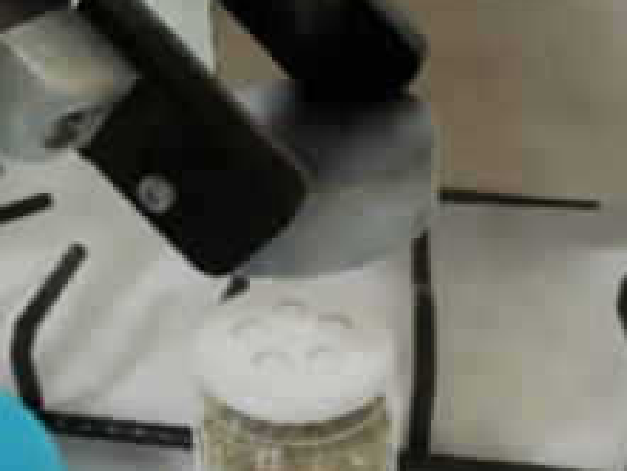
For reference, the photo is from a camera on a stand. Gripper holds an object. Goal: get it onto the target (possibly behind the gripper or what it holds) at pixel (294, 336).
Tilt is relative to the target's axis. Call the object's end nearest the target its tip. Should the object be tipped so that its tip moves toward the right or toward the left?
Its tip should move toward the left.

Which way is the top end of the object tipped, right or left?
It's tipped left.

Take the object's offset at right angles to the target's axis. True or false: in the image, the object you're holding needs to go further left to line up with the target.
True

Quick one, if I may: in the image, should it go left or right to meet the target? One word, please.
left

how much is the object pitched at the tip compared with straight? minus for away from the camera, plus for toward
-3°
